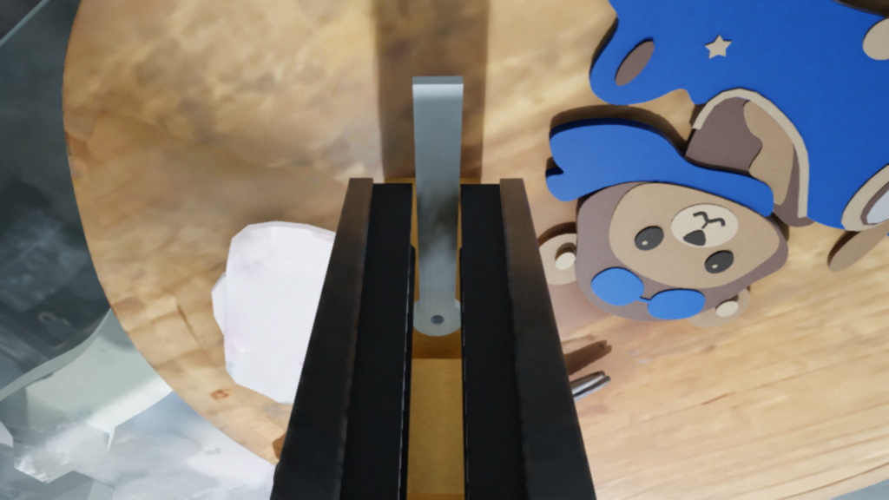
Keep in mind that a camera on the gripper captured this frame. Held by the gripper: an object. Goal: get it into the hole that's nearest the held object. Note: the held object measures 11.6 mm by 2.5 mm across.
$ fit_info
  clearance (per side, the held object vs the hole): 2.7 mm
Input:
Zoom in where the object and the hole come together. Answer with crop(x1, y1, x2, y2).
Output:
crop(360, 200, 570, 410)
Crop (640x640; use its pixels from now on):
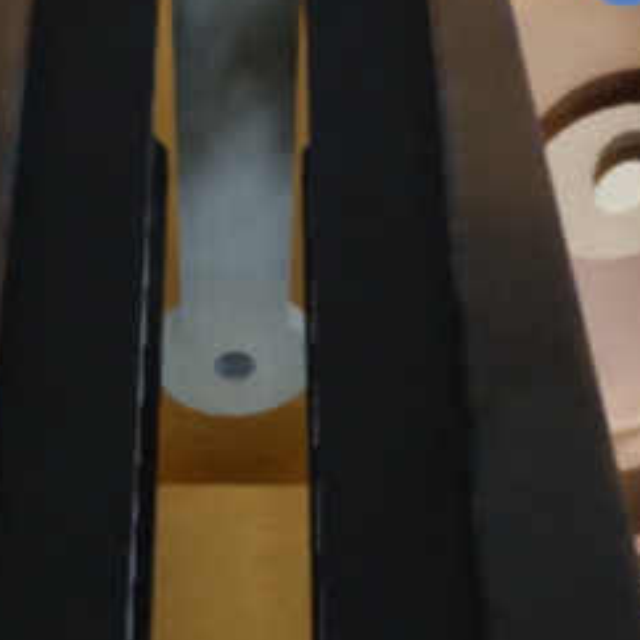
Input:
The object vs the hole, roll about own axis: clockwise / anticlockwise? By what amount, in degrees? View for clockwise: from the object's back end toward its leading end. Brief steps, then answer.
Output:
Across its leading end, its midline runs from [182, 404] to [286, 401]
Matched to the hole, that would run from [182, 402] to [286, 403]
So it's rolled about 2° anticlockwise
Final answer: anticlockwise, 2 degrees
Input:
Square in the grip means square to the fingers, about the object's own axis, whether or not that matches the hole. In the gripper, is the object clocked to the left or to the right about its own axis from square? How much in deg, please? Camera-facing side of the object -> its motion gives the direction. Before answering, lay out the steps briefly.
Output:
Across its leading end, its midline runs from [182, 404] to [286, 401]
Square in the fingers, that would run from [182, 402] to [286, 403]
So it's rolled about 2° to the right
Final answer: right, 2 degrees
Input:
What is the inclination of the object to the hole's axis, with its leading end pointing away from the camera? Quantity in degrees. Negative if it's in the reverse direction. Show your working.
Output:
If it were straight, the object would be seen about 41° from end-on
It's seen about 39° from end-on
Its back end leans 41 - 39 = 2° nearer to the camera, so its leading end points further from the camera
Final answer: +2
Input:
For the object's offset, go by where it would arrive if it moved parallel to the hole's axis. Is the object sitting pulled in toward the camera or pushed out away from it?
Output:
Pulled in toward the camera, 2.0 mm.
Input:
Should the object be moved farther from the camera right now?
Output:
Yes
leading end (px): [234, 402]
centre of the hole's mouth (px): [230, 444]
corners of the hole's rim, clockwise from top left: [122, 405], [338, 406], [341, 485], [118, 484]
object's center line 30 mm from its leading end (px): [235, 114]
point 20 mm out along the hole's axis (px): [231, 266]
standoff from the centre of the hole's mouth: 7.3 mm
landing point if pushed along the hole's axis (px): [234, 464]
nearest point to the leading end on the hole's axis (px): [230, 382]
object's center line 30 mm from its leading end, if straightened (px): [236, 106]
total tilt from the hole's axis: 1 degree
